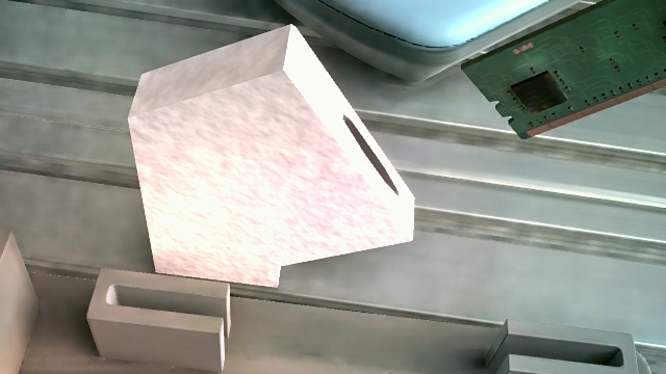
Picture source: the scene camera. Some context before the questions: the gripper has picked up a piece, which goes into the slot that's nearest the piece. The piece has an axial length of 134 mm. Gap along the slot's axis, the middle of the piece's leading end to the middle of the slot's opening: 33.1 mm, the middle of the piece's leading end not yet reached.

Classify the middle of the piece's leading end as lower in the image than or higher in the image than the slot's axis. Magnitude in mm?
5.7 mm higher
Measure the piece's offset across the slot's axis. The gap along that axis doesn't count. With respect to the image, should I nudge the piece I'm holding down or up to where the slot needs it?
down
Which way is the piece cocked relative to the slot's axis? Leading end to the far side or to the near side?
far side
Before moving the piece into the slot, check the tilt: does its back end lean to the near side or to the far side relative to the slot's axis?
near side
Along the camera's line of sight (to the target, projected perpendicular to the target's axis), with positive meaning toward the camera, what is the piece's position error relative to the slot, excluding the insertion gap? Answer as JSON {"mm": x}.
{"mm": -2.5}
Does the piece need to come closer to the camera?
Yes.
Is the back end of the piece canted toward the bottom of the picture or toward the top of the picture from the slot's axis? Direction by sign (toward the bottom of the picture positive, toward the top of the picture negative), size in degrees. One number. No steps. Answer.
-8
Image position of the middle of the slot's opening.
(372, 157)
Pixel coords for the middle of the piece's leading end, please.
(492, 104)
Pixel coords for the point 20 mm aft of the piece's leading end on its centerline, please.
(569, 72)
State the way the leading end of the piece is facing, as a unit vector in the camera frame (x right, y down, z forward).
[-0.79, 0.31, 0.53]
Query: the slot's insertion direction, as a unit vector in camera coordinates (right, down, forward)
[-0.89, 0.21, 0.41]
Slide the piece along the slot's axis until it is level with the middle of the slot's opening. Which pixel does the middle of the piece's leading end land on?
(370, 135)
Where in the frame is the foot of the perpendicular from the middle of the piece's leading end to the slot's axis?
(496, 127)
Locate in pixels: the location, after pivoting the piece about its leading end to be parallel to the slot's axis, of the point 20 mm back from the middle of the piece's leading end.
(575, 83)
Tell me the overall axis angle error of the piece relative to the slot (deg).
11
